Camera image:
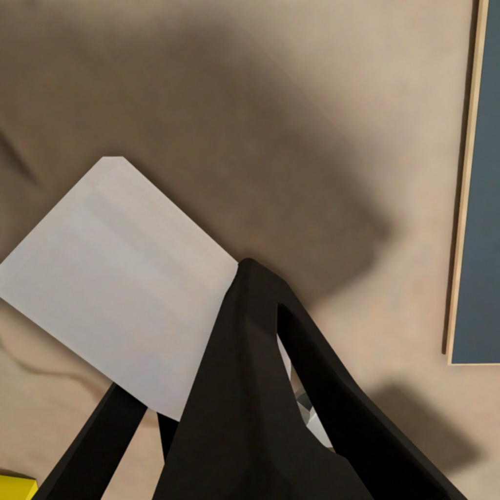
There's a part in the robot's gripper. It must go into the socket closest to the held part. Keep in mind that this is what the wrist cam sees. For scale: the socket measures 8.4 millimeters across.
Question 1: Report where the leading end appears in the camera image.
(299, 421)
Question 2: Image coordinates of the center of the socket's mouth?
(302, 404)
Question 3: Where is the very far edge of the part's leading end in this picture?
(294, 416)
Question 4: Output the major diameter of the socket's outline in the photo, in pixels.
31 px
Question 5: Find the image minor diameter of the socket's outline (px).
17 px
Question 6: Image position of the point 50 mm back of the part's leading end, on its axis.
(159, 304)
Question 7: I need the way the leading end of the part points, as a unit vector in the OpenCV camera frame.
[0.69, 0.65, 0.30]
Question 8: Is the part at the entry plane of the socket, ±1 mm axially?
Yes
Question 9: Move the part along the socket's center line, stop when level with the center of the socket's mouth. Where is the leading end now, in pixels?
(301, 422)
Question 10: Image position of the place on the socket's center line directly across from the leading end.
(301, 403)
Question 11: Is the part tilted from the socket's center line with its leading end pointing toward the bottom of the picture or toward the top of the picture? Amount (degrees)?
Up, 0.3°
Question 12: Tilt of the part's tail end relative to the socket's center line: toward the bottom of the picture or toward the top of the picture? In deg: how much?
Down, 0.3°
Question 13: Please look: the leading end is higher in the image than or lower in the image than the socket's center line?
Lower
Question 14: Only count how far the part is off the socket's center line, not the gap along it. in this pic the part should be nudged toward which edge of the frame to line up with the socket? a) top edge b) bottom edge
a
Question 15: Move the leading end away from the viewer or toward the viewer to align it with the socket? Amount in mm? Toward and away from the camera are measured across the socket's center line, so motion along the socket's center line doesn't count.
Away, 4.5 mm
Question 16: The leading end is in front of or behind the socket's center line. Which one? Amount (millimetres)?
In front, 4.5 mm
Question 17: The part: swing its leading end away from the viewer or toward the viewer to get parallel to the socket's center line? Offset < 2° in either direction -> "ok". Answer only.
ok
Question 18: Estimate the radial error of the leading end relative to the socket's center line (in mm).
5.9 mm
